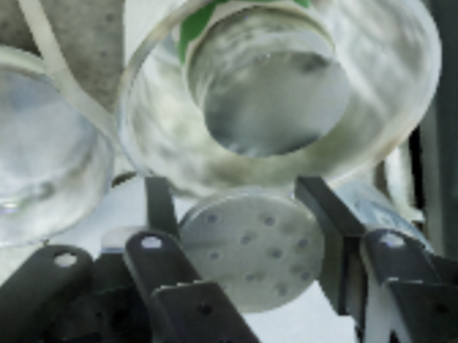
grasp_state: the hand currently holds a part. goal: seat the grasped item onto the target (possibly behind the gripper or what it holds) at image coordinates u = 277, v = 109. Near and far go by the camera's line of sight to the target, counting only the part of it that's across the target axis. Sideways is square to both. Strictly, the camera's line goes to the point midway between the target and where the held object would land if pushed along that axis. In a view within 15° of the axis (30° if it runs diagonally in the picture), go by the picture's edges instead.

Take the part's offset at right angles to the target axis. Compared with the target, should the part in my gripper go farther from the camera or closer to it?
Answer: It should go closer to the camera.
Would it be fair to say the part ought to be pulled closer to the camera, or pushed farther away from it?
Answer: pulled
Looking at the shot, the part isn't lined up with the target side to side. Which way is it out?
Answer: Left
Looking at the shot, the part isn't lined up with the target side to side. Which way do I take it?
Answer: Right
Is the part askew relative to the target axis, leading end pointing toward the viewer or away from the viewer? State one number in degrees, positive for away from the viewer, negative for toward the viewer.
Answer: +16
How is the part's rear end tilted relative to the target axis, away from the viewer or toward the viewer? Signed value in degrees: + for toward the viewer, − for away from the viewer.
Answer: +16
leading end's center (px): [244, 246]
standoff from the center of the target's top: 28.4 mm
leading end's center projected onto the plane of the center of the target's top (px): [221, 165]
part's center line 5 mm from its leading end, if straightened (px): [249, 262]
